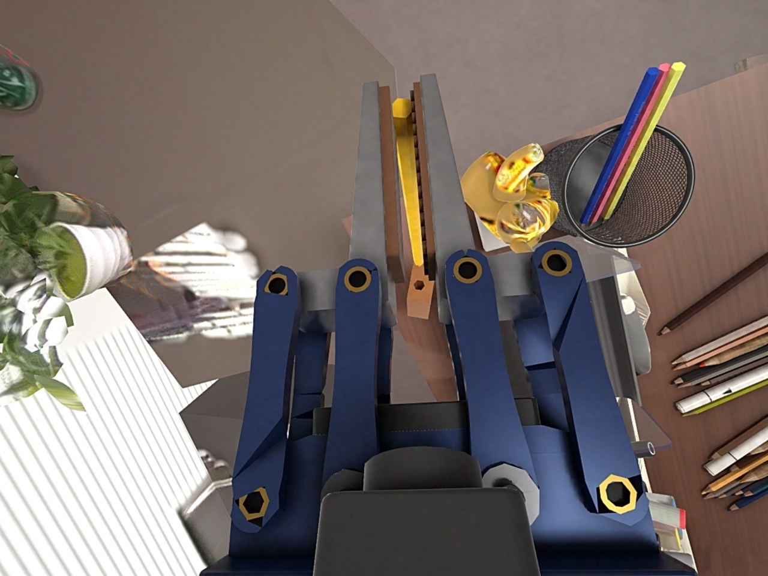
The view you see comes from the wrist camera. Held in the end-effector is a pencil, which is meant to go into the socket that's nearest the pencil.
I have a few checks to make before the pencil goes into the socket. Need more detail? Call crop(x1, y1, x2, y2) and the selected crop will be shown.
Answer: crop(360, 230, 460, 330)
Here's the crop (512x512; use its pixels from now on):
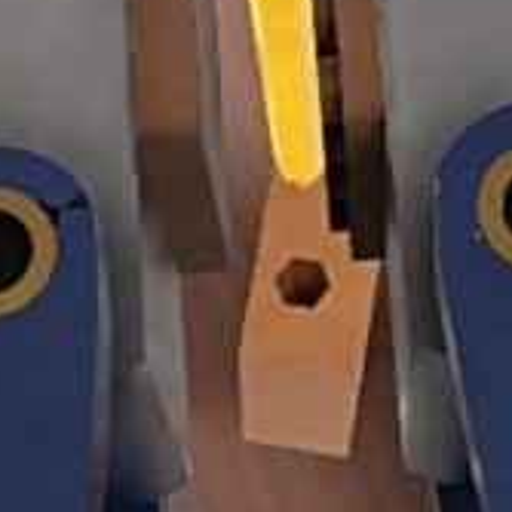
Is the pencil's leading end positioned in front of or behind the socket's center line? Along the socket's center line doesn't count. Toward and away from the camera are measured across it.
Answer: In front
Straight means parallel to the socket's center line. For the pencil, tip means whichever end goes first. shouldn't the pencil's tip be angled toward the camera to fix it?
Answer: yes
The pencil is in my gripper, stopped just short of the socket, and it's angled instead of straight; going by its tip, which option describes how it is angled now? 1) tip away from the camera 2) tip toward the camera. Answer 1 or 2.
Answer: 1
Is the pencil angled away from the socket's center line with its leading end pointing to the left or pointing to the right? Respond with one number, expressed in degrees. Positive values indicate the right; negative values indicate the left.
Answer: 3
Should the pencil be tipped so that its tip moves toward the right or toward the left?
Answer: Its tip should move toward the left.
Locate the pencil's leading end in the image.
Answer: (304, 184)
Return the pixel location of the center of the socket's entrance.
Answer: (302, 282)
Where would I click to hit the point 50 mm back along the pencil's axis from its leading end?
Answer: (290, 59)
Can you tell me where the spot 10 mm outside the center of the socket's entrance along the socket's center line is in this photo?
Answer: (303, 261)
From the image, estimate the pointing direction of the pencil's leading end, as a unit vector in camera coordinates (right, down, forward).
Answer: [0.12, 0.23, 0.97]
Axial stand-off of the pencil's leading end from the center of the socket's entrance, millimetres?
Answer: 49.4 mm
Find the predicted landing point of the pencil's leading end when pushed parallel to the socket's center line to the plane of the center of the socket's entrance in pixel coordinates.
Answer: (300, 302)
